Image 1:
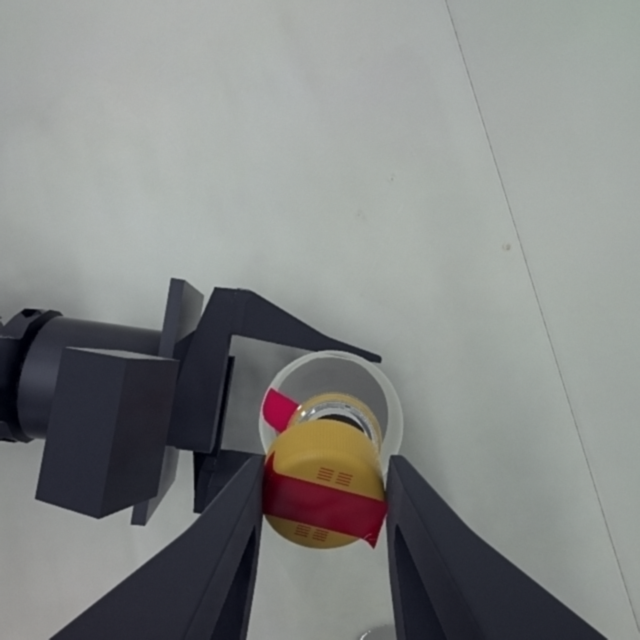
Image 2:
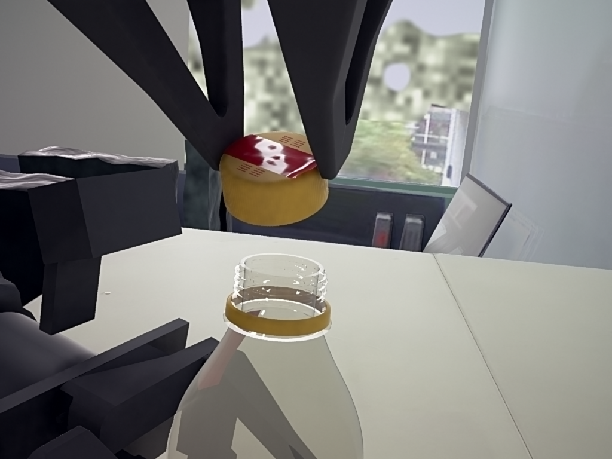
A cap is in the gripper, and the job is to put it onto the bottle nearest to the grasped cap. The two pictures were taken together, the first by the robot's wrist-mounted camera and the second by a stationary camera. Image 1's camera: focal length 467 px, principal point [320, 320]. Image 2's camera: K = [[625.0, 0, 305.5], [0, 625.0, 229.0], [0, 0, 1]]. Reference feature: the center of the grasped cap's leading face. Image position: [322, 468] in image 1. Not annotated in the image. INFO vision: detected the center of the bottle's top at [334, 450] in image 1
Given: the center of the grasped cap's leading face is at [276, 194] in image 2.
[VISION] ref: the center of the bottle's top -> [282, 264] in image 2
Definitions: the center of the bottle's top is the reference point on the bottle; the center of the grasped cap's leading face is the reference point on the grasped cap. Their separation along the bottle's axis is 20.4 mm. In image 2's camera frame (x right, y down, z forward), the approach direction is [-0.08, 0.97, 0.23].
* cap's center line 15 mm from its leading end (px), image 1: [322, 512]
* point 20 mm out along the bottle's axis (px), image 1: [335, 467]
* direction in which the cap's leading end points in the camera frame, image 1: [0.01, -0.37, 0.93]
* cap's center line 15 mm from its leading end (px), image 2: [271, 148]
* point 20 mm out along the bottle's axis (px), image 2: [287, 197]
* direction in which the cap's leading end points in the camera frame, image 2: [0.06, 0.79, 0.61]
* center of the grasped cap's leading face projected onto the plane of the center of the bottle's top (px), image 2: [271, 262]
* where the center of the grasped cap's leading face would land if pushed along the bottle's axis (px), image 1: [323, 451]

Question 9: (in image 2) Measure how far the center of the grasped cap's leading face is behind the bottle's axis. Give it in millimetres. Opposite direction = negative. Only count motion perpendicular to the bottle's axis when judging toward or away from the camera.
0.9

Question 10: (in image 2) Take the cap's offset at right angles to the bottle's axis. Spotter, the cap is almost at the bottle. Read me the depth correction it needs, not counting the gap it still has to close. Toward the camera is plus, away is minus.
+0.9 mm

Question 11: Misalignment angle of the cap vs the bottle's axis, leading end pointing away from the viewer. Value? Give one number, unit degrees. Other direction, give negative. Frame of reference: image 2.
24.6

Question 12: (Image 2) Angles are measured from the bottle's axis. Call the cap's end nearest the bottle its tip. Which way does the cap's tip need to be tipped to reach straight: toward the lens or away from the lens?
Toward the lens, by 24.6°.

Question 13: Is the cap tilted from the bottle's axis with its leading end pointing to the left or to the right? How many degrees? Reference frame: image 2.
right, 8.5°
